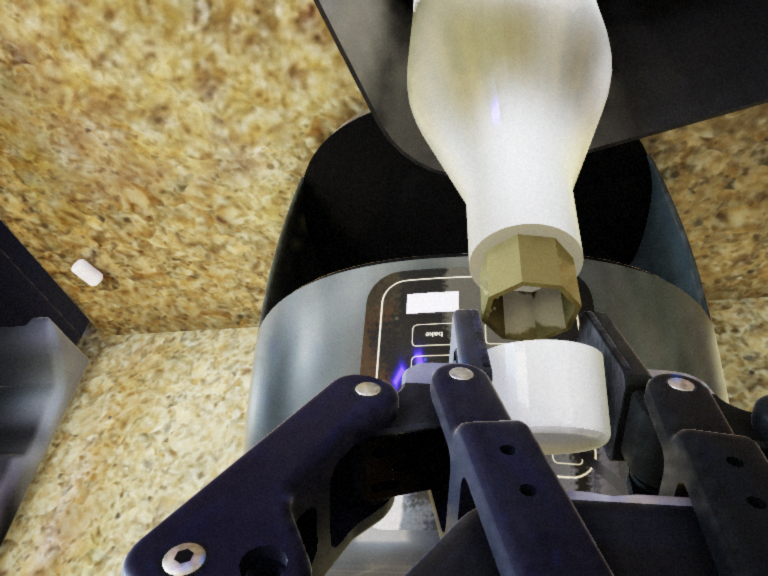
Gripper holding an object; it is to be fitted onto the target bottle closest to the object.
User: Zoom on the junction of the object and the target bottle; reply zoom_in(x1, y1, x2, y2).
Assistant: zoom_in(420, 300, 670, 550)
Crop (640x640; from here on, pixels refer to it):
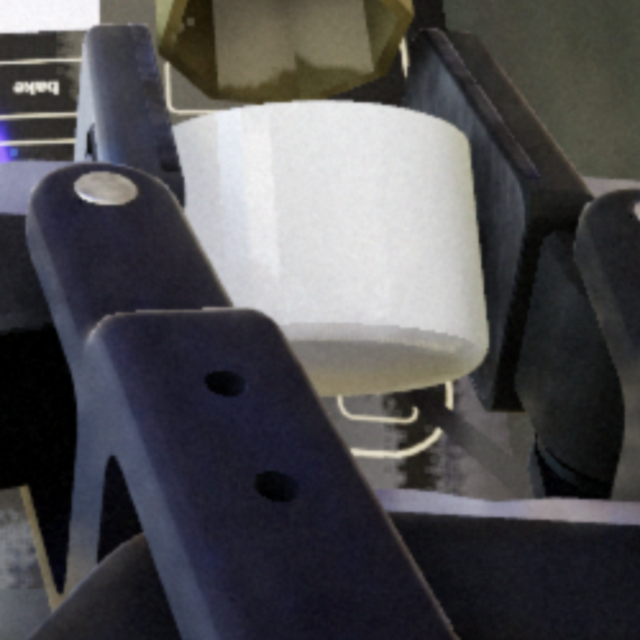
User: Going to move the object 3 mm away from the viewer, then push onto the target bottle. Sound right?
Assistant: Not yet. That move goes the wrong way. Swing the object's back end 15° toward the viewer, pivoting on its leading end. Shift the object 3 mm toward the viewer. Then push it straight on.
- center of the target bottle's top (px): (283, 34)
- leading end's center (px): (299, 158)
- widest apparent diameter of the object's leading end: 331 px
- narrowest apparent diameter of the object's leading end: 104 px
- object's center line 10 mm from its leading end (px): (307, 260)
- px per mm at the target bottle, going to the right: 10.2
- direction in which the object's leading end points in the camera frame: [0.04, -0.90, 0.43]
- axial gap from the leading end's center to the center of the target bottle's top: 13 mm
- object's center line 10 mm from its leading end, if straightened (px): (309, 249)
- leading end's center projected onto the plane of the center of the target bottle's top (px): (288, 50)
